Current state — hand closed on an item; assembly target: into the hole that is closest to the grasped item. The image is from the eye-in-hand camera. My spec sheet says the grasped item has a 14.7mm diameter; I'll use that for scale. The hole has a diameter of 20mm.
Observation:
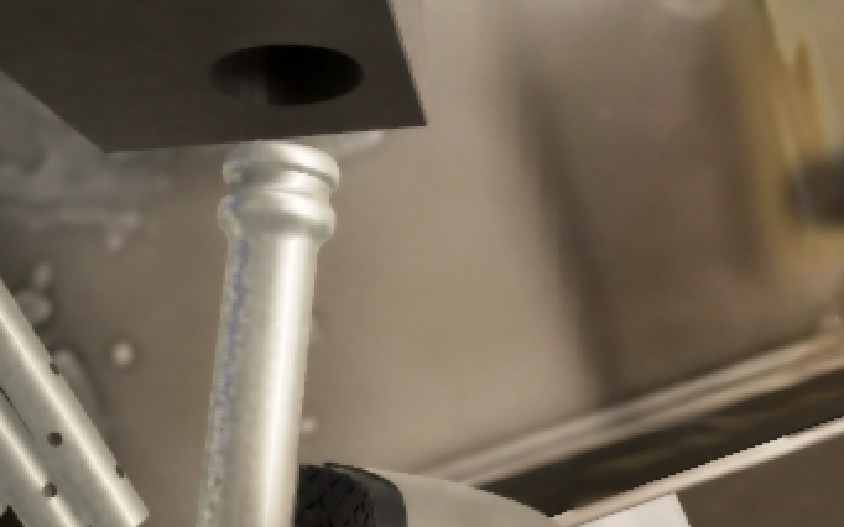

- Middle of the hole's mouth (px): (285, 76)
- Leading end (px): (282, 159)
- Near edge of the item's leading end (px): (282, 139)
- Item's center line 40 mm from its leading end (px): (248, 475)
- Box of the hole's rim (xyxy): [208, 43, 363, 105]
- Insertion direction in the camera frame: [0.01, -0.99, 0.14]
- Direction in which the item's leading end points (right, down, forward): [0.11, -0.98, 0.15]
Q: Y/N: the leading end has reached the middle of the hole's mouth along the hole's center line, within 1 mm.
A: No
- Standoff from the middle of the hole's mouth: 11.3 mm
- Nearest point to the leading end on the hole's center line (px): (285, 161)
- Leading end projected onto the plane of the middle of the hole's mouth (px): (282, 75)
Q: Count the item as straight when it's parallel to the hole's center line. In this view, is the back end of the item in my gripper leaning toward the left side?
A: Yes
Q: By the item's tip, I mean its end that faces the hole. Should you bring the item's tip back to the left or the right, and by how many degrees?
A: The left, 6°
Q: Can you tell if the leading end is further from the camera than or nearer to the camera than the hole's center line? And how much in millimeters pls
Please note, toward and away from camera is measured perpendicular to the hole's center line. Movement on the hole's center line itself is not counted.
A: Nearer, 0.6 mm
